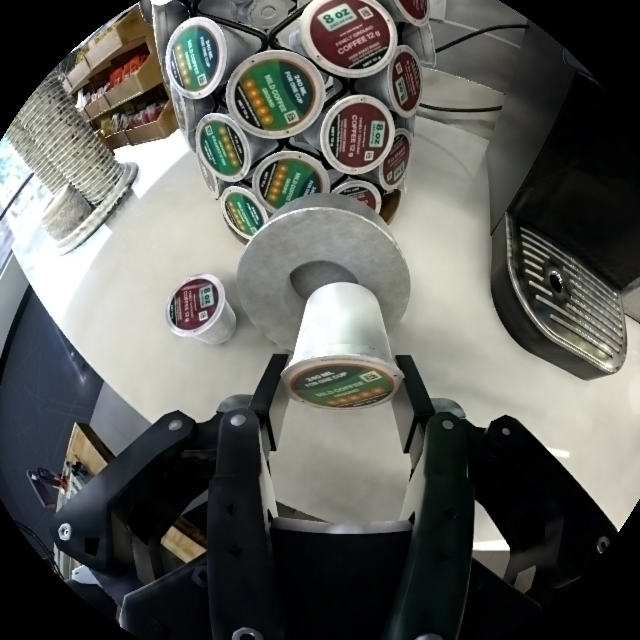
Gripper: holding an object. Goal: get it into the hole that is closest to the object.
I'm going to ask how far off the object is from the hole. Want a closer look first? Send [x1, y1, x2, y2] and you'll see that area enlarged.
[210, 230, 440, 460]
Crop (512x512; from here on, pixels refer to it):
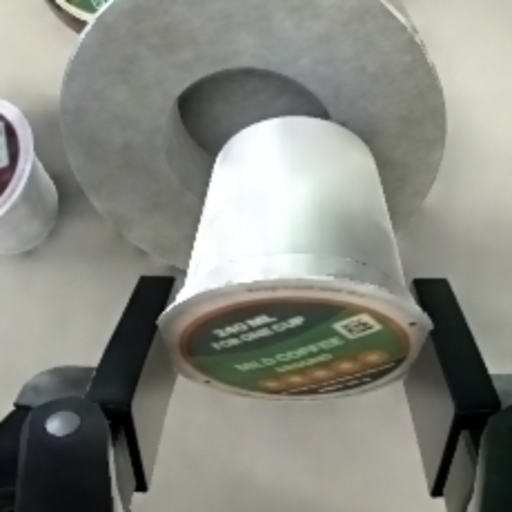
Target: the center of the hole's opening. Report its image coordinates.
(248, 147)
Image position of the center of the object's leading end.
(295, 171)
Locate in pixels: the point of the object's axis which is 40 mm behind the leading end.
(294, 333)
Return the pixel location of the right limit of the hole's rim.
(336, 154)
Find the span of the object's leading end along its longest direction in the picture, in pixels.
157 px
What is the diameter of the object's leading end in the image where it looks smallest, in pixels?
108 px
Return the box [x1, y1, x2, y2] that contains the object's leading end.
[216, 111, 374, 220]
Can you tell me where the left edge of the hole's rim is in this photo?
(162, 141)
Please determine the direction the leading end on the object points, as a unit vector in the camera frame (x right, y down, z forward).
[0.06, -0.76, 0.65]
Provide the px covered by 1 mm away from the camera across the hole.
3.5
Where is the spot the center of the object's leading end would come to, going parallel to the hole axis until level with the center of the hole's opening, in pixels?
(295, 150)
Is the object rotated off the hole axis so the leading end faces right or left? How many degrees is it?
left, 2°
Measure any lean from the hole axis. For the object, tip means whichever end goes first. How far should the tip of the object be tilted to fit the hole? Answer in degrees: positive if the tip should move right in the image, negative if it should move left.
+2°
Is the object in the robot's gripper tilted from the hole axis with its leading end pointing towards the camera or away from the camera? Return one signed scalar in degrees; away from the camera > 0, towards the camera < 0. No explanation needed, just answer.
-11
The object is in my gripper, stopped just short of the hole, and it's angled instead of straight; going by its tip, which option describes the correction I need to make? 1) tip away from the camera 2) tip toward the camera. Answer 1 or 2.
1
